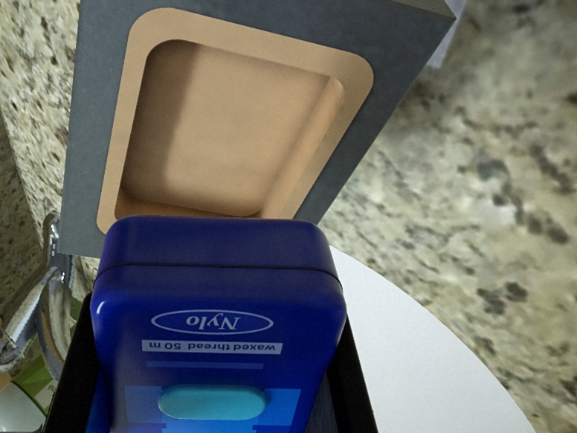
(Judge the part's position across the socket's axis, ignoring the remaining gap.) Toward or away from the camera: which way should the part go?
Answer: Toward the camera

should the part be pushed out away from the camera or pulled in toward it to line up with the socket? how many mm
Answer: pulled in toward the camera, 6.4 mm

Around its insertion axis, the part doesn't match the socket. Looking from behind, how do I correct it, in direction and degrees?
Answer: Clockwise by 13°

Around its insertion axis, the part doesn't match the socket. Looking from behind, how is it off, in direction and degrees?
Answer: Counter-clockwise by 13°

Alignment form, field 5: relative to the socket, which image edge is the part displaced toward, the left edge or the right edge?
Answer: Left edge

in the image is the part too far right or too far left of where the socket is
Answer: too far left

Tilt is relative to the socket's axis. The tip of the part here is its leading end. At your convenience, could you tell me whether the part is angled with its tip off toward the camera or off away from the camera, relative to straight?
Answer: Away

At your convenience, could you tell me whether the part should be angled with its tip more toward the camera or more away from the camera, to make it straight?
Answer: Toward

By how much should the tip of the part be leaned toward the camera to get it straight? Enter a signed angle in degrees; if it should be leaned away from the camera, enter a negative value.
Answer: 9°
